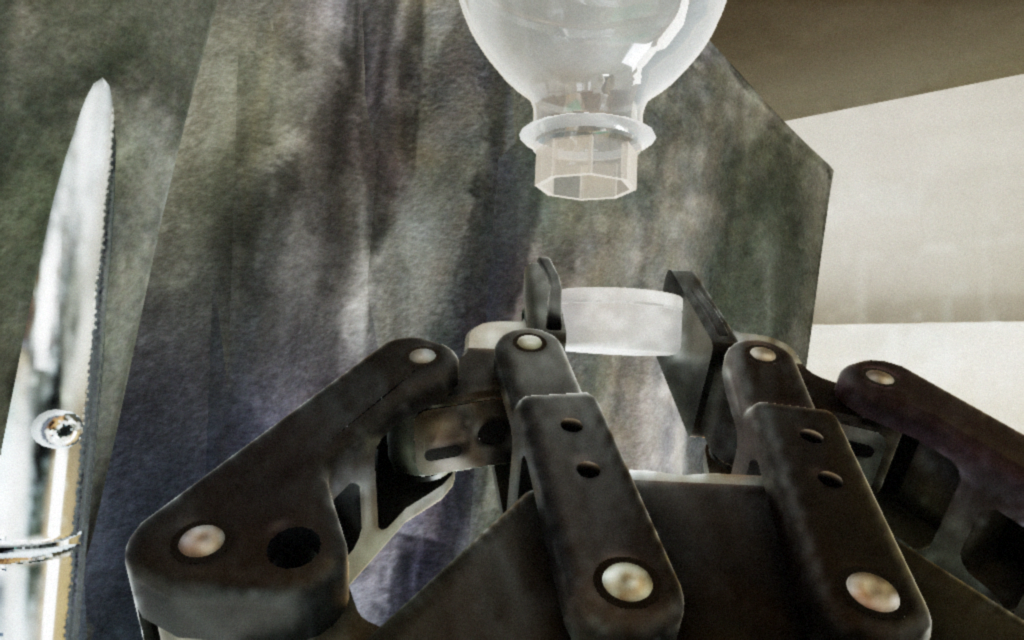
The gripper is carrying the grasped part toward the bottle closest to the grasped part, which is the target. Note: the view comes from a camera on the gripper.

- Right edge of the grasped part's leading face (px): (682, 299)
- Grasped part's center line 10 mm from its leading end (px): (613, 341)
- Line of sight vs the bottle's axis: 74 deg
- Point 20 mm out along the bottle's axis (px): (582, 273)
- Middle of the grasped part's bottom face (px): (615, 296)
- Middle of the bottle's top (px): (585, 187)
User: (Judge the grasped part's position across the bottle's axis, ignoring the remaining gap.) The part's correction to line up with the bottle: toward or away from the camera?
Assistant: Away
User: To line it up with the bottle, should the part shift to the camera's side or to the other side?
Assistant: the other side
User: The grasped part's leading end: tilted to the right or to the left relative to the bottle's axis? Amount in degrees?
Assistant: 1 deg right
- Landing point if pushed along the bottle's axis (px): (619, 181)
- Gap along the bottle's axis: 26 mm
